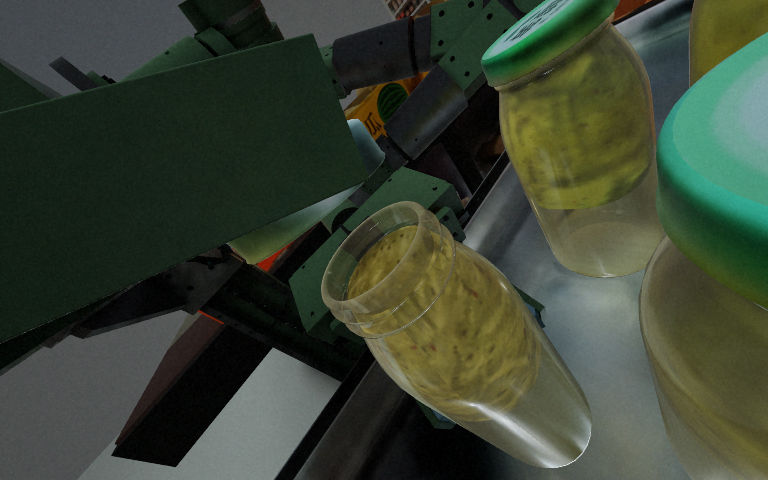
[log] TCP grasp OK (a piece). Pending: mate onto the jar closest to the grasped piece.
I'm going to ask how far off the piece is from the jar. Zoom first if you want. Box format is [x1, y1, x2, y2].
[190, 90, 500, 400]
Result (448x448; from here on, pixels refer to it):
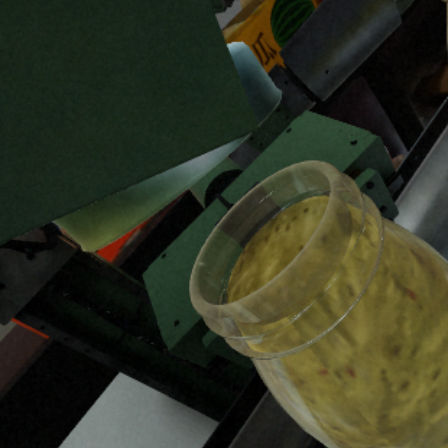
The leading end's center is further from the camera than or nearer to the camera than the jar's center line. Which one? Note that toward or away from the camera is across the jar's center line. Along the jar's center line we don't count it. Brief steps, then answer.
Leading end at x=186, y=167, jar at x=256, y=227
Gap along the axis ≈ 19.3 mm
Pushed straight on, it lands at x=244, y=222
Its miss has a component of 12.5 px further from the camera
Scale that way ≈ 1.75 px/mm
Offset = 12.5 / 1.75 = 7.1 mm
Final answer: Further
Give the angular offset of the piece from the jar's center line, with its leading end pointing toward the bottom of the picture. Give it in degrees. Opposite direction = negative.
6
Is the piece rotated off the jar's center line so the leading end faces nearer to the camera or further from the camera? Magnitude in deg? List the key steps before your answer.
If it were straight, the piece would be seen about 80° from end-on
It's seen about 84° from end-on
Its back end leans 84 - 80 = 4° further from the camera, so its leading end points nearer to the camera
Final answer: Nearer, 4 degrees
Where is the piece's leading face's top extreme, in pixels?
x=275, y=94
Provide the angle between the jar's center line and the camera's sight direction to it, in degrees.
64 degrees
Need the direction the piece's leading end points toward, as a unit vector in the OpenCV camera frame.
[0.57, 0.73, 0.38]
